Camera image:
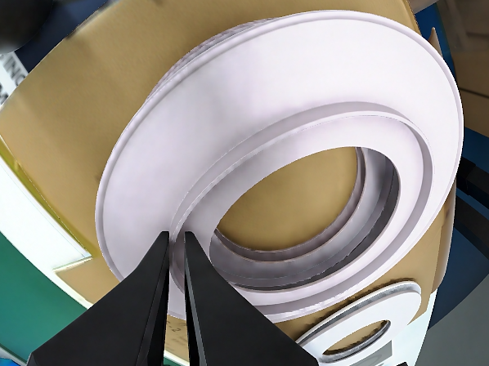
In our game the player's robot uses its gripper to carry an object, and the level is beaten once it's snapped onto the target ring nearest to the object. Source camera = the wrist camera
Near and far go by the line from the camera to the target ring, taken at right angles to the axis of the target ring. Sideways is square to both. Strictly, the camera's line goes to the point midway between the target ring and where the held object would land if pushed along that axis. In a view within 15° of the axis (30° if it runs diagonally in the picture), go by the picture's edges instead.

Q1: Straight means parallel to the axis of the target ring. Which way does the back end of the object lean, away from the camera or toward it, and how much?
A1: Away from the camera, 8 degrees.
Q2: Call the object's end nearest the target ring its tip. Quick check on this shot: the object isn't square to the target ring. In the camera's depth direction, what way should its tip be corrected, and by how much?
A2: Away from the camera, 8°
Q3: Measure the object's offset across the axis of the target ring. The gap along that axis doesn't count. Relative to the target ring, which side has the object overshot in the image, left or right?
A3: Left
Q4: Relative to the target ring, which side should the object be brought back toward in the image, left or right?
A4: Right
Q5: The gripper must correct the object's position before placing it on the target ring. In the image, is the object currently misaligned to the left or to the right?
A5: To the left
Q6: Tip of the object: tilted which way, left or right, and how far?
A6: 5° to the right
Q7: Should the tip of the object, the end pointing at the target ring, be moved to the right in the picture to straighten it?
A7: No
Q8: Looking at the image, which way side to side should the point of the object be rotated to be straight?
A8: Left
